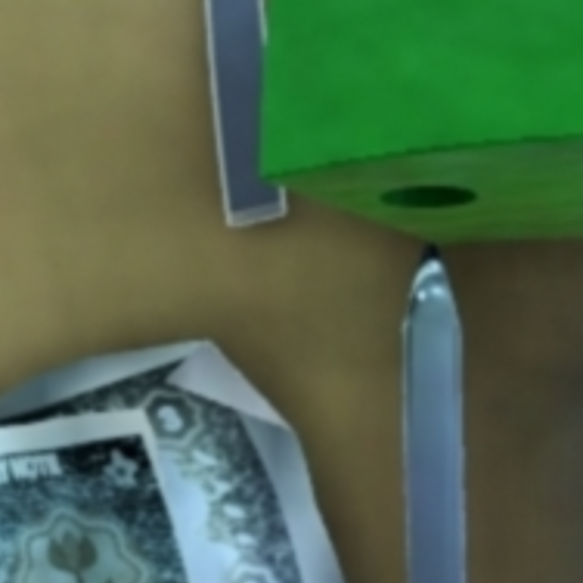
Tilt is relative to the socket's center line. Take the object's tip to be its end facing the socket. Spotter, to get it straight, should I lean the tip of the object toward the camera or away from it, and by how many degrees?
Toward the camera, 6°
